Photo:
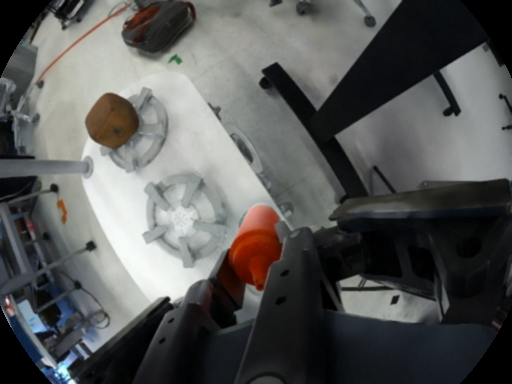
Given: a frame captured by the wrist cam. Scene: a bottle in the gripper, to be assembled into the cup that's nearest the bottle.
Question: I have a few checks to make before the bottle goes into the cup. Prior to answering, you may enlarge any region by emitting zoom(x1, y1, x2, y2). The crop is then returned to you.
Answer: zoom(210, 150, 340, 280)
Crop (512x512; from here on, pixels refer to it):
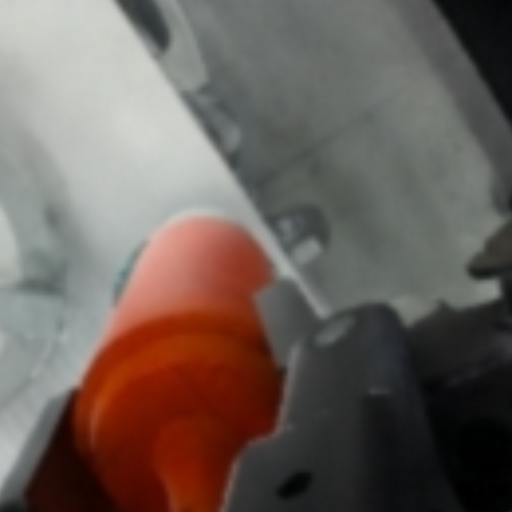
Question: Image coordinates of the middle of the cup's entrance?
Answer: [199, 310]
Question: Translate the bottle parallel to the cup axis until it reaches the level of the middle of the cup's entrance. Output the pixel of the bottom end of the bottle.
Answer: [204, 271]
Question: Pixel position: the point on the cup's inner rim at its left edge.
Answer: [115, 309]
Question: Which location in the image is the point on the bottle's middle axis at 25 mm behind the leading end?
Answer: [202, 313]
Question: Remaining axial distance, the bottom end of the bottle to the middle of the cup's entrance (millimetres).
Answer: Hard to tell from nearly end-on: roughly 6 to 27 mm. A side view would settle it.
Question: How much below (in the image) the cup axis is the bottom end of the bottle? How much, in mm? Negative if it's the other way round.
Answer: -10.9
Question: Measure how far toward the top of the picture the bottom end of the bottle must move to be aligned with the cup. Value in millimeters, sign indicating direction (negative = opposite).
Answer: -10.9
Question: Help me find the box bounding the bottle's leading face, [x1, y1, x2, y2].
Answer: [134, 216, 272, 349]
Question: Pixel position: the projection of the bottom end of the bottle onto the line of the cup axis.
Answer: [197, 326]
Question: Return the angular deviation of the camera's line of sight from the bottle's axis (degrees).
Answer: 14°
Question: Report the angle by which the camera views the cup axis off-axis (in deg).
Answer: 15°
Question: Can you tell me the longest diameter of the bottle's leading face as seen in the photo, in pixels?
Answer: 139 px
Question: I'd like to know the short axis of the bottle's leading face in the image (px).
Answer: 133 px
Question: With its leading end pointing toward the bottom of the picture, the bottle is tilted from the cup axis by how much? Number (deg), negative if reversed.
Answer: -1
